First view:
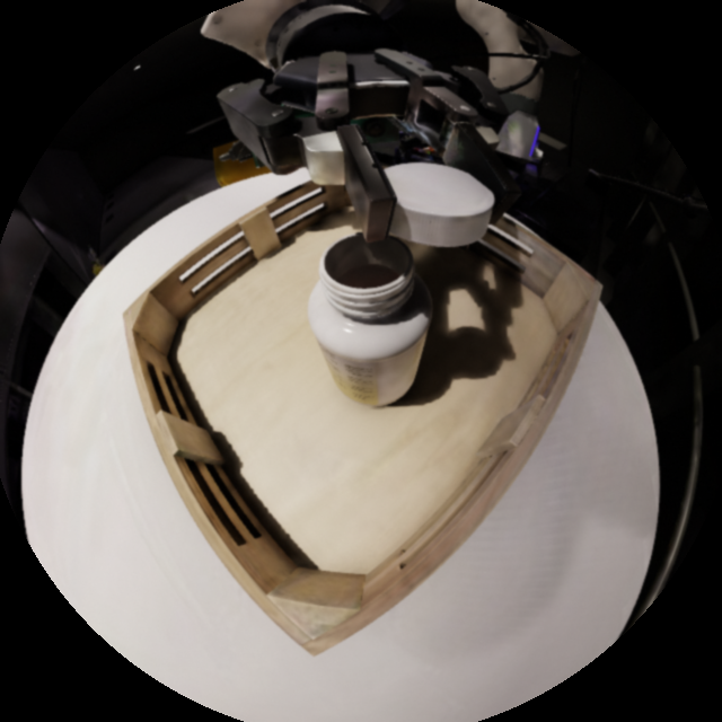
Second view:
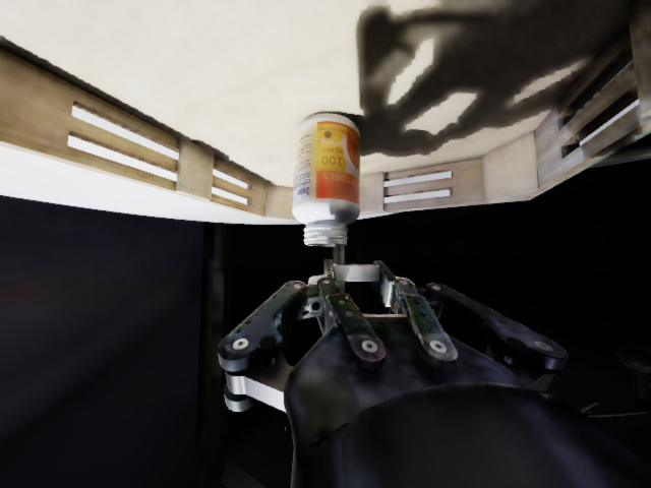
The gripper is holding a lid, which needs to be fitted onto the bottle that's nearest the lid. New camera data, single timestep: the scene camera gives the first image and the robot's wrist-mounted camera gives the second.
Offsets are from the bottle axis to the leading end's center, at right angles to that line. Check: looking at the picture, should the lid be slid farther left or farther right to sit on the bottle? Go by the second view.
Farther left

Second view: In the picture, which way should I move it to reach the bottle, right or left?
left

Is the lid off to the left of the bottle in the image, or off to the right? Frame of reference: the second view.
It's off to the right.

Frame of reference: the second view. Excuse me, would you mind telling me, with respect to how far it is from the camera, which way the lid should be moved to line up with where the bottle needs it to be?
Nearer the camera

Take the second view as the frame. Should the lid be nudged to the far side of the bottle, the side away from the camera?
No

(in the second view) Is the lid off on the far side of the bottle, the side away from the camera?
Yes
